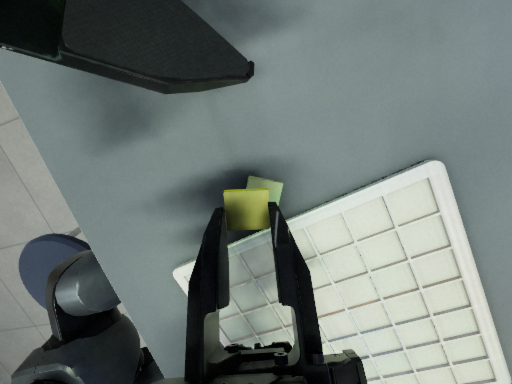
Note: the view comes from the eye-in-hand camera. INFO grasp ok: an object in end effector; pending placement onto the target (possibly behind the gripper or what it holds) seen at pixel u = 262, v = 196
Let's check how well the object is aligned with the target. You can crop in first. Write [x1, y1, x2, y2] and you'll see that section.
[210, 130, 310, 230]
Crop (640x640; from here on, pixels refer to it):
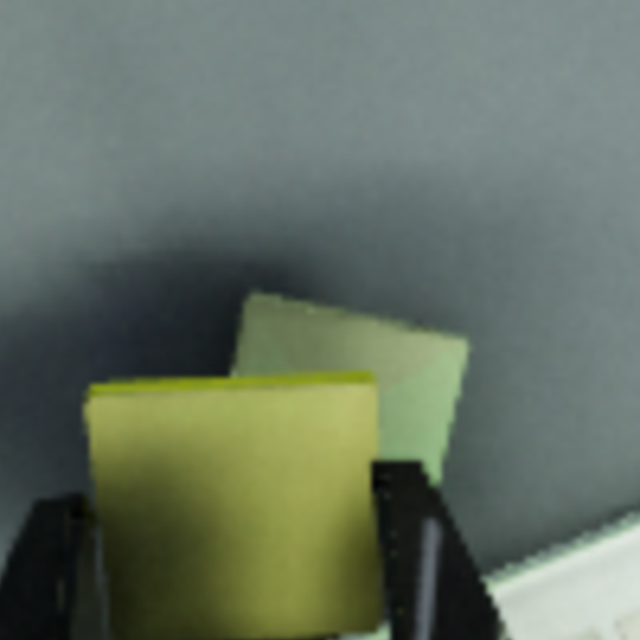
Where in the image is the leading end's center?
(240, 504)
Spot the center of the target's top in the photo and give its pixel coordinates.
(336, 424)
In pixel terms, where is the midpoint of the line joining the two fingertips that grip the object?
(237, 483)
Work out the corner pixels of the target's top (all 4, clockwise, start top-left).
(244, 295), (470, 341), (423, 548), (209, 503)
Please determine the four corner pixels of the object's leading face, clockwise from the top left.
(87, 383), (375, 369), (380, 617), (114, 629)
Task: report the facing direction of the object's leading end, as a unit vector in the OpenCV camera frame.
[-0.02, -0.38, 0.92]
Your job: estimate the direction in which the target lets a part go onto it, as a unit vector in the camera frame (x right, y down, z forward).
[0.12, -0.30, 0.95]
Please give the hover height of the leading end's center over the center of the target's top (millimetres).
32.5
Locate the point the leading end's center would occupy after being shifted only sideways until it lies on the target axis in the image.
(305, 533)
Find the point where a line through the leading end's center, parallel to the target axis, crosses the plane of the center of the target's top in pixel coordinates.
(282, 401)
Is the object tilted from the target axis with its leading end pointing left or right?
left
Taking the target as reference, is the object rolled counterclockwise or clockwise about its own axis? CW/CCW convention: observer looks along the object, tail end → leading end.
counterclockwise
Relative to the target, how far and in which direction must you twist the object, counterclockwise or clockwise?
Twist it 12° clockwise.
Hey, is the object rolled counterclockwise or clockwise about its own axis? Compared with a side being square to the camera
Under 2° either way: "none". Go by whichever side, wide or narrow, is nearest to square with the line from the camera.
counterclockwise
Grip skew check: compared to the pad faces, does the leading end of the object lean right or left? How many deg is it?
Unclear from this view: somewhere between 12° left and 33° right. I'd look again from closer, or from another side.
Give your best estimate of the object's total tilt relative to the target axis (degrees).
9
